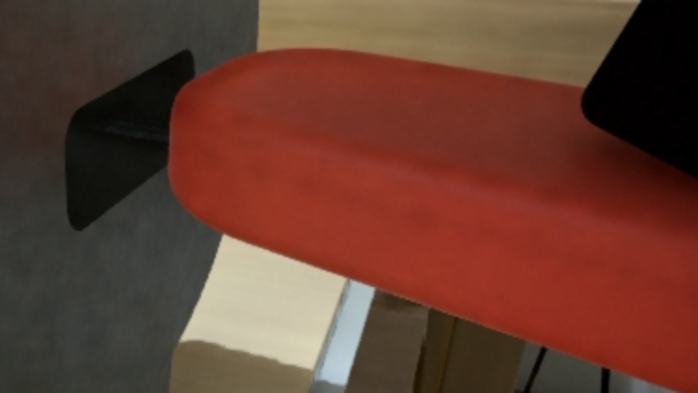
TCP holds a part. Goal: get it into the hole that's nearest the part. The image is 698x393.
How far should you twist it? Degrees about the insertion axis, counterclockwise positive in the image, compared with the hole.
-2

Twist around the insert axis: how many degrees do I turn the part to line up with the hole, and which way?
2°, clockwise

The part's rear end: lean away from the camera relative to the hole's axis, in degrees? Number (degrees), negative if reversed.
-6

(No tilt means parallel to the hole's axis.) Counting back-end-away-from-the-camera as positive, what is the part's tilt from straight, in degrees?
-6 degrees

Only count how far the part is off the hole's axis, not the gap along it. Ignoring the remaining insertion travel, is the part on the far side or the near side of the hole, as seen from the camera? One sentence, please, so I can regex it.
It is on the near side.

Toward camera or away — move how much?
4 mm away from the camera.

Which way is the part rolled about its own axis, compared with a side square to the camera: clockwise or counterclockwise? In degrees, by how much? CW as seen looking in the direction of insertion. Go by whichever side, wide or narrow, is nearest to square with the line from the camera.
counterclockwise, 24°

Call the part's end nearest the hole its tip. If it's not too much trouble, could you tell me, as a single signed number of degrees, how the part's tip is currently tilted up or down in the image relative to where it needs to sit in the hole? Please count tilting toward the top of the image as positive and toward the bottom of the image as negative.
+4°

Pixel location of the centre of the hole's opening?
(137, 133)

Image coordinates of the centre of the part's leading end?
(197, 115)

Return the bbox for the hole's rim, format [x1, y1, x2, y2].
[64, 51, 194, 229]

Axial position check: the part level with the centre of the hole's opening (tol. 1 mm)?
no

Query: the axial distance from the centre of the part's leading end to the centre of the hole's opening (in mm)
10 mm

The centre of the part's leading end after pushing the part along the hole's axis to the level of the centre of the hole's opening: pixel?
(130, 104)

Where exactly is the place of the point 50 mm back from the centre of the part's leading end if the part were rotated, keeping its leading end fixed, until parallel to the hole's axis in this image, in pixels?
(590, 178)

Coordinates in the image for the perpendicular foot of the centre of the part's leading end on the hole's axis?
(202, 144)
